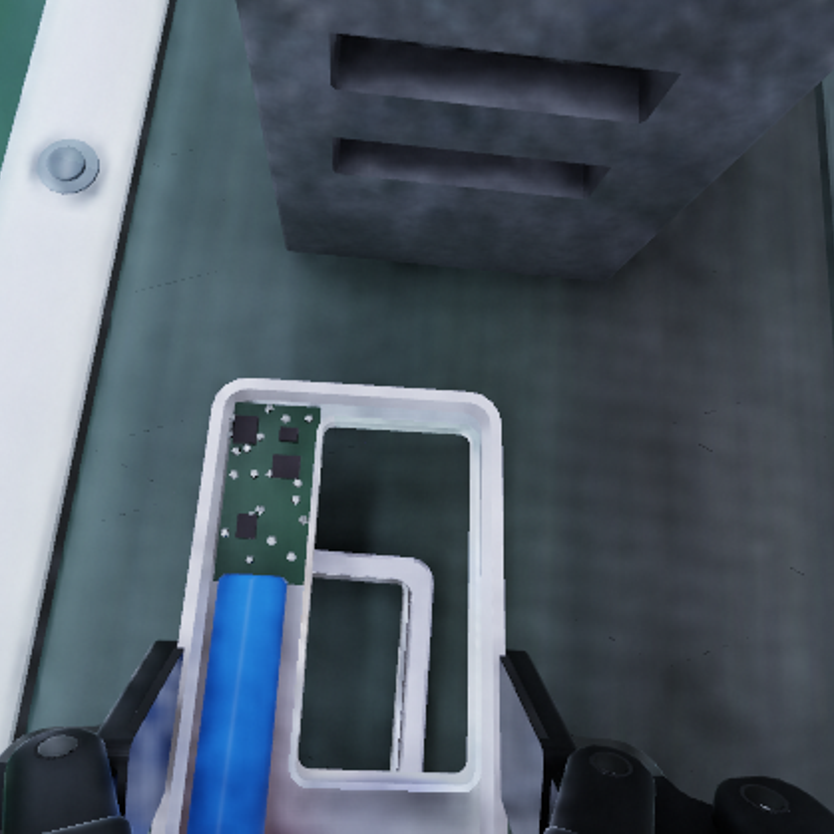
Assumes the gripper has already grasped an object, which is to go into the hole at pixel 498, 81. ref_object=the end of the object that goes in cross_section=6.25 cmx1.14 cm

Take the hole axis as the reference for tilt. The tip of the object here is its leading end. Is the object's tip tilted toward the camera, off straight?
No.

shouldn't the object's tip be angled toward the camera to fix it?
yes

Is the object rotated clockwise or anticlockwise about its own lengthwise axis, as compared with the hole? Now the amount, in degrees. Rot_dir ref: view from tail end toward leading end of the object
0°

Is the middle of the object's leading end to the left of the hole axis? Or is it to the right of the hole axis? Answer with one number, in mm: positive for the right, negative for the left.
-25

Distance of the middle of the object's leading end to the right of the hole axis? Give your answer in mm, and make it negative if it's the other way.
-25

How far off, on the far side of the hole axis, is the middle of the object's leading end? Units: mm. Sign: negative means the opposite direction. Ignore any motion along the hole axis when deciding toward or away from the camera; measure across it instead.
+31

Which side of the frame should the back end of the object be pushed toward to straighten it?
Left

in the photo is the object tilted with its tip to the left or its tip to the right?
left

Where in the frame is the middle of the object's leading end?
[359, 391]

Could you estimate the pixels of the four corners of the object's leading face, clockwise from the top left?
[230, 376], [488, 393], [478, 405], [237, 390]

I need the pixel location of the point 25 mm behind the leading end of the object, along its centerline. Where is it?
[352, 503]

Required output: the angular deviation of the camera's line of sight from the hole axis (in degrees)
54

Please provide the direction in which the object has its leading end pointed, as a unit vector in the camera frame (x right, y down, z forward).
[0.04, -0.95, 0.32]

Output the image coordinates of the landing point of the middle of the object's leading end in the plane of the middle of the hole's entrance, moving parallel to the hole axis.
[380, 156]
